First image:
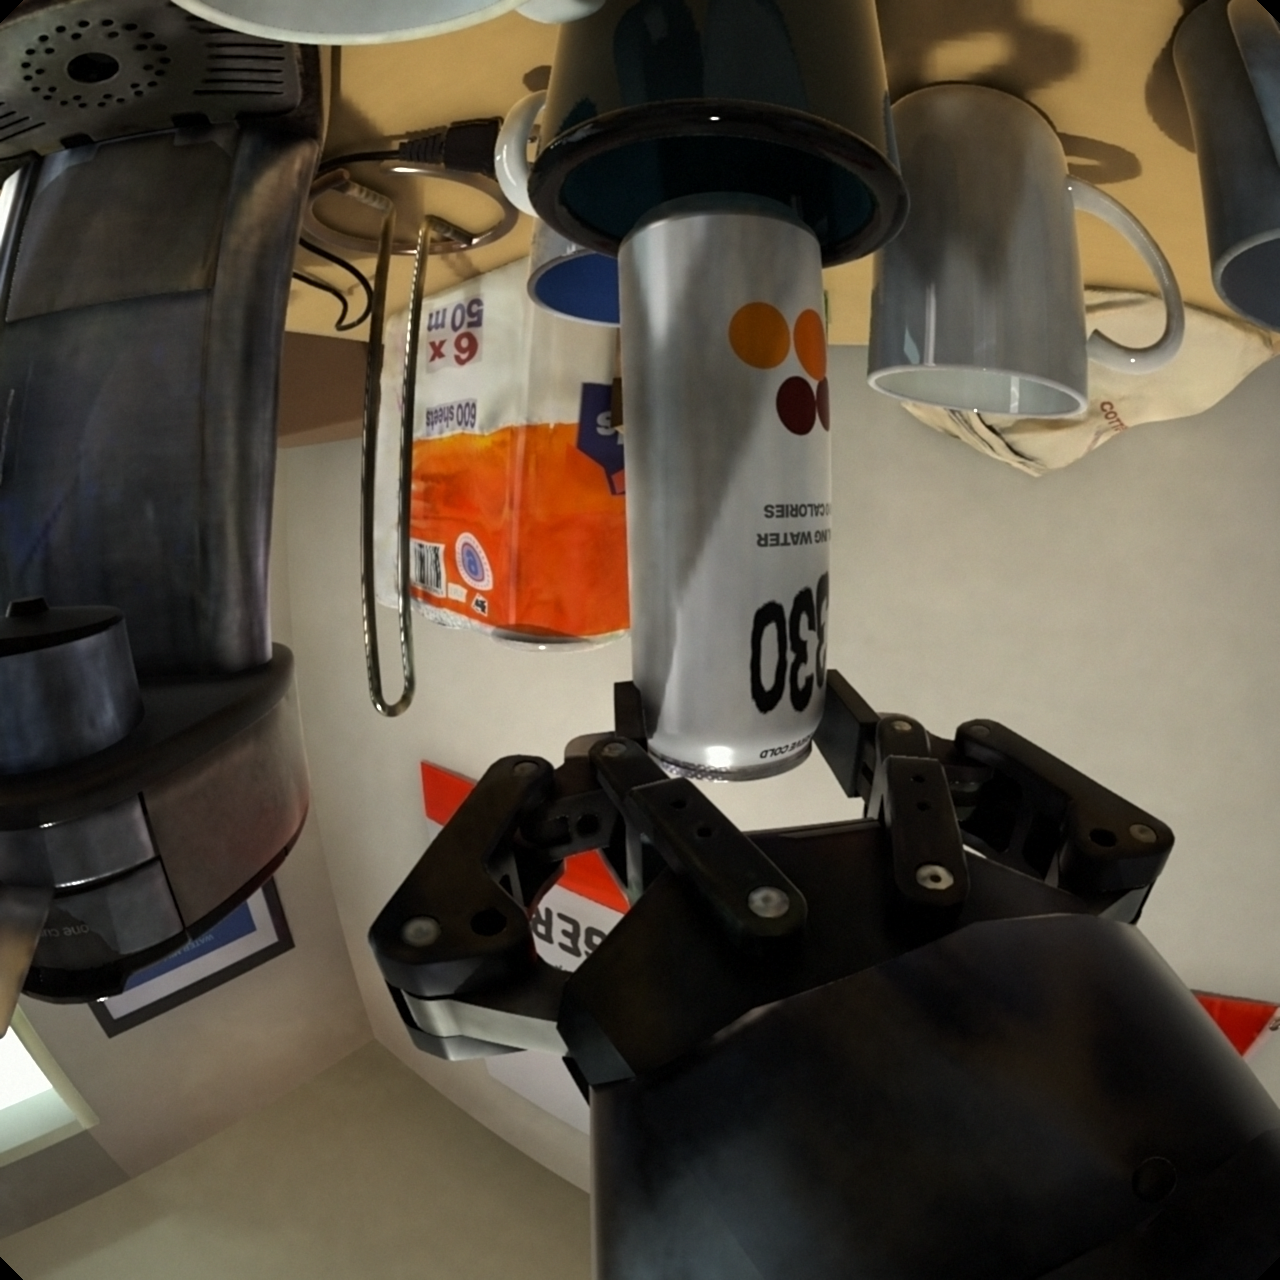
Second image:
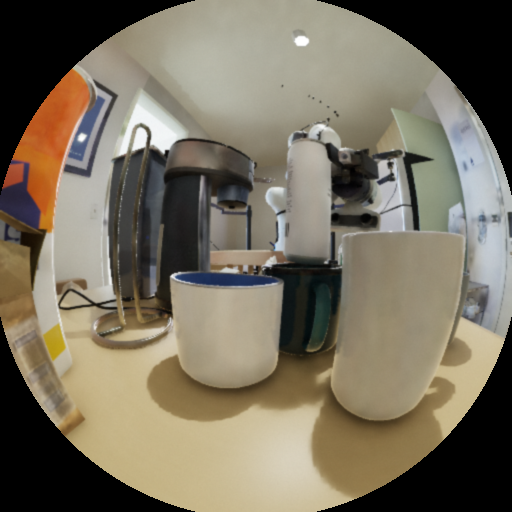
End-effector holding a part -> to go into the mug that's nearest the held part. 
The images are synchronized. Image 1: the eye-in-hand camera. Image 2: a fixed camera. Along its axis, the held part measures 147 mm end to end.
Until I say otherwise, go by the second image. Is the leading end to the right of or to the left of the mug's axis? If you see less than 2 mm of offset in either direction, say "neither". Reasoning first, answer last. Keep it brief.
Leading end at [305, 261], mug at [304, 265]
Gap along the axis ≈ 4.6 mm
Pushed straight in, it lands at [305, 265]
Its miss has a component of 0.6 px right
Scale that way ≈ 0.82 px/mm
Offset = 0.6 / 0.82 = 0.7 mm
Answer: neither
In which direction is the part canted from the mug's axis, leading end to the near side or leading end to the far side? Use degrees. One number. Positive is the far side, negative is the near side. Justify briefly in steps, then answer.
If it were straight, the part would be seen about 86° from end-on
It's seen about 84° from end-on
Its tail end leans 86 - 84 = 2° to the near side, so its leading end points to the far side
Answer: +2
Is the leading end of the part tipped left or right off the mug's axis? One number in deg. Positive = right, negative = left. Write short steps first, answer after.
Leading end at [305, 261]
50 mm back along its center line: [308, 220]
If it were straight, that would be at [305, 220]
The difference has a component of 3.8 px right
At about 0.82 px/mm, that's 3.8 / 0.82 = 4.6 mm
Its tail end leans asin(4.6 / 50) = 5° that way, so its leading end points left
Answer: -5
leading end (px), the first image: [717, 227]
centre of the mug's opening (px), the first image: [715, 213]
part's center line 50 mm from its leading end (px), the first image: [728, 398]
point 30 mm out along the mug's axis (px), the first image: [711, 310]
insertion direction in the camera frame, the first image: [0.05, -0.97, -0.24]
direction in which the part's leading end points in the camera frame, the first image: [-0.05, -0.97, -0.23]
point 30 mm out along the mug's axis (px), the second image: [304, 240]
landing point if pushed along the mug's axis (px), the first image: [717, 213]
